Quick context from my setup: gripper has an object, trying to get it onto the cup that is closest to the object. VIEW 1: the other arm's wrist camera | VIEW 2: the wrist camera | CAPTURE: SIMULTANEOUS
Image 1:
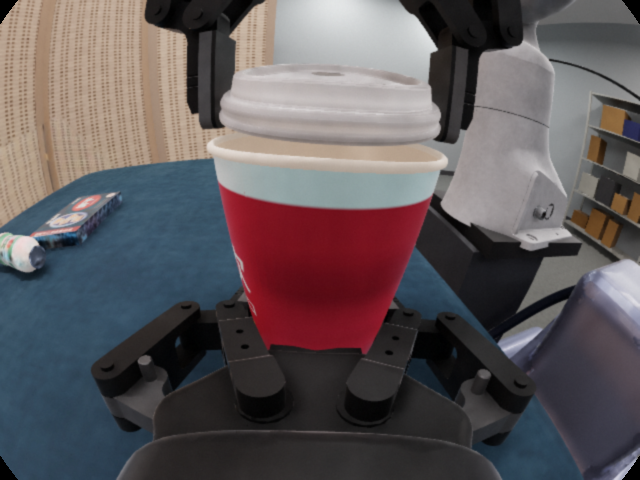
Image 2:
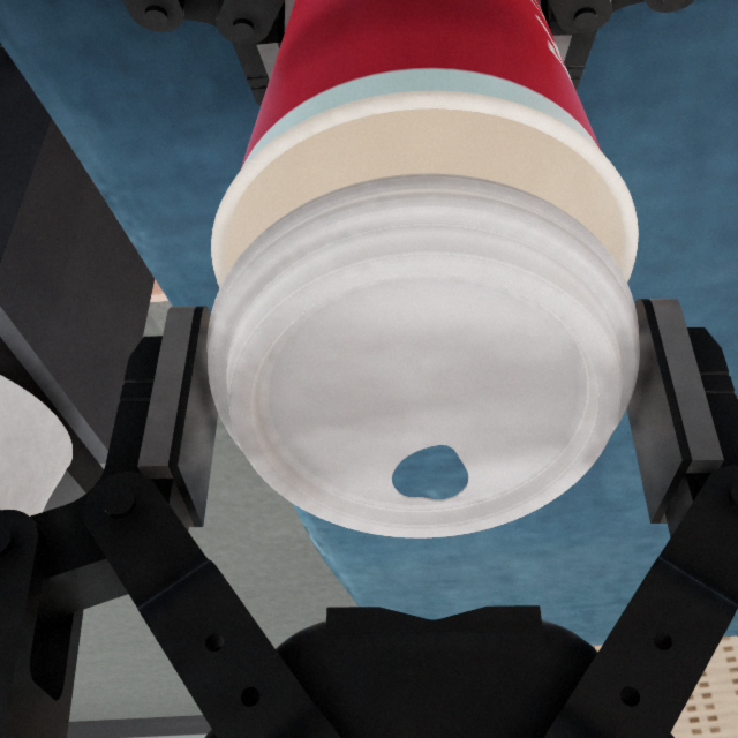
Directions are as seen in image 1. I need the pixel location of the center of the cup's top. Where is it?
[328, 137]
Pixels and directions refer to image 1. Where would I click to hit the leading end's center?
[330, 107]
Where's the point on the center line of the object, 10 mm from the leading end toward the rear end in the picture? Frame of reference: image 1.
[332, 82]
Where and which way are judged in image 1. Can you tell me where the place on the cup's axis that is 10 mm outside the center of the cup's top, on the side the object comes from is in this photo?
[329, 108]
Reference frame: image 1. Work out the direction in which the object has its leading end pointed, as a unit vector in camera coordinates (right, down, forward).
[-0.04, 0.75, 0.66]
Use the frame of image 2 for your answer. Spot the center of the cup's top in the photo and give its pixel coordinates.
[422, 275]
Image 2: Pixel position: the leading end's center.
[420, 365]
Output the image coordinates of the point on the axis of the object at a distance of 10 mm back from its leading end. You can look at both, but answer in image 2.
[422, 400]
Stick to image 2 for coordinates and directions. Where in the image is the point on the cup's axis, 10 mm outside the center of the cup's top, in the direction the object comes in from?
[424, 316]
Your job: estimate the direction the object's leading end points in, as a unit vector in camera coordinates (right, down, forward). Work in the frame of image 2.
[0.01, -0.65, 0.76]
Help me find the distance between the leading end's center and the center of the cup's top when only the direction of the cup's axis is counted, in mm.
10.6 mm
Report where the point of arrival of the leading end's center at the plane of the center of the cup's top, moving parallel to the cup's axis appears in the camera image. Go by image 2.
[419, 323]
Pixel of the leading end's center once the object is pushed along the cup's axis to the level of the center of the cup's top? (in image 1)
[329, 133]
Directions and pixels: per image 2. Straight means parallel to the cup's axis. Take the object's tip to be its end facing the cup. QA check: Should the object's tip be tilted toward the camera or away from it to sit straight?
The tip should be tilted 13° toward the camera.
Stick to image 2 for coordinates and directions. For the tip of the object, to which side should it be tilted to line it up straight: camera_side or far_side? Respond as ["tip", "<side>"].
["tip", "camera_side"]
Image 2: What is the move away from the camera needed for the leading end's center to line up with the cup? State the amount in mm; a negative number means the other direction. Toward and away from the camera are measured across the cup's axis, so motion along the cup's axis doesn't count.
-14.4
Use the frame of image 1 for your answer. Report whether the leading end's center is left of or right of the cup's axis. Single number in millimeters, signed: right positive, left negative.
0.3
